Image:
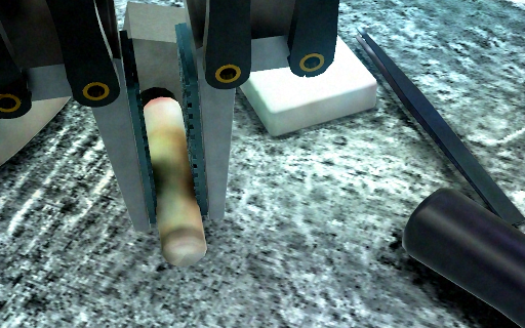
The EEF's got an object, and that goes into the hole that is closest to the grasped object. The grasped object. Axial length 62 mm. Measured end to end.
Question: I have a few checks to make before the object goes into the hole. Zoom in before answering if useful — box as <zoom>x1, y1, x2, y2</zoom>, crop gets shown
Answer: <zoom>80, 10, 280, 210</zoom>
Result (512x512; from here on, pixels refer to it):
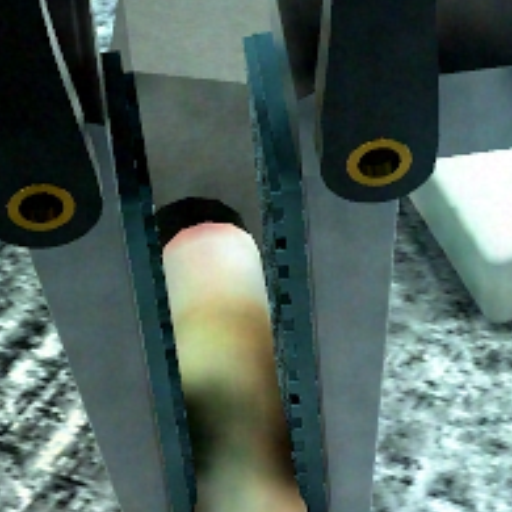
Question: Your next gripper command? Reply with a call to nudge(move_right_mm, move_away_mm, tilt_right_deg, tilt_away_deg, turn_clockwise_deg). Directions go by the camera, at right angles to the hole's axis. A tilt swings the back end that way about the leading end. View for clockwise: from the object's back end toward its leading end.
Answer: nudge(-1.6, 0.8, 0, -5, 0)
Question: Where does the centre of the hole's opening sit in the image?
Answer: [194, 240]
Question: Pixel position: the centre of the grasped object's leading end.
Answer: [209, 253]
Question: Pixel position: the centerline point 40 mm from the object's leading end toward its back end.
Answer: [245, 481]
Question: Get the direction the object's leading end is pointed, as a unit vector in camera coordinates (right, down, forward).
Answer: [-0.19, -0.71, 0.68]
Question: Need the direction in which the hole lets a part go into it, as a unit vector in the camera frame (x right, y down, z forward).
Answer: [-0.18, -0.65, 0.74]
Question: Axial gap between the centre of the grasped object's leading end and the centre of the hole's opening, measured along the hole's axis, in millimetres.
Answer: 4.0 mm
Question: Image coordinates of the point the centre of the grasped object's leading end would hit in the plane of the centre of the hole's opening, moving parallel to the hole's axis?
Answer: [206, 234]
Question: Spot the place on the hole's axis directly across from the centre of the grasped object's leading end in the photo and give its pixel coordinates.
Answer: [197, 259]
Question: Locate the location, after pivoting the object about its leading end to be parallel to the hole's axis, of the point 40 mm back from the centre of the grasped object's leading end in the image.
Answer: [241, 461]
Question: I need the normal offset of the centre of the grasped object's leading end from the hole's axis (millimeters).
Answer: 1.8 mm
